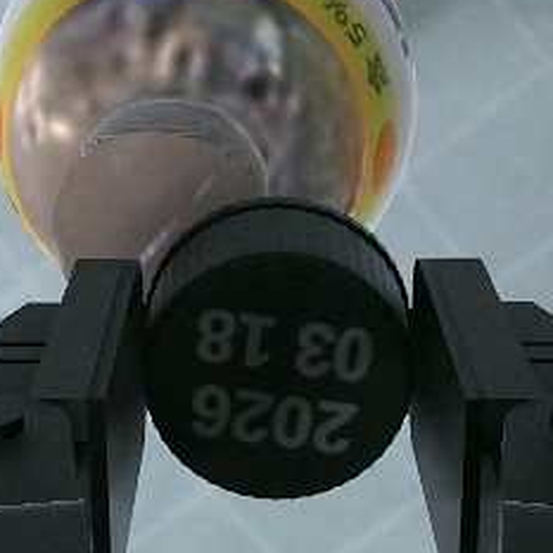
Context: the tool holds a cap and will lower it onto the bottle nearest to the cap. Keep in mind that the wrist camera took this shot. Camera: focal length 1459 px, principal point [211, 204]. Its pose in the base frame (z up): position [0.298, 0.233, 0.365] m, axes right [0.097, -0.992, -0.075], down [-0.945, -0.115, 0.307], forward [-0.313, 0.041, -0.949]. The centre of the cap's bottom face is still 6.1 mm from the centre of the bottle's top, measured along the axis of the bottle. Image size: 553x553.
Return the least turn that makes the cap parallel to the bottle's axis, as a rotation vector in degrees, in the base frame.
[-3, 0, 0]
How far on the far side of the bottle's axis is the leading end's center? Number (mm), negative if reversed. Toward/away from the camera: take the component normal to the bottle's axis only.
5.1
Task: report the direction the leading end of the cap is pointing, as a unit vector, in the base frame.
[0.00, 0.05, -1.00]
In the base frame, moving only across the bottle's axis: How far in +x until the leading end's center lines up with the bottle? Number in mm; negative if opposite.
6.5
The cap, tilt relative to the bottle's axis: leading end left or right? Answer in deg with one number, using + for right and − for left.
-3
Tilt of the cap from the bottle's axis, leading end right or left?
left
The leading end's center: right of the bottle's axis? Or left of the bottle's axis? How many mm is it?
15.8 mm right
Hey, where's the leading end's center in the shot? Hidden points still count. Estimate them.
[276, 321]
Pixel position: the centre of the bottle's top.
[155, 235]
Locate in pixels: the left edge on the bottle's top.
[51, 214]
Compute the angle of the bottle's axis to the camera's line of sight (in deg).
20
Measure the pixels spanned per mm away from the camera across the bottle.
8.0
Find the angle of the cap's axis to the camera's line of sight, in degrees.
23
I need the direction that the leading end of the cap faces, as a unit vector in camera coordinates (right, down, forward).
[0.03, -0.31, 0.95]
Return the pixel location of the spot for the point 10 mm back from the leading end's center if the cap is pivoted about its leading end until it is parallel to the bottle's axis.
[273, 356]
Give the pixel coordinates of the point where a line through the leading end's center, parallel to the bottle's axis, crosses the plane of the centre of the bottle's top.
[278, 301]
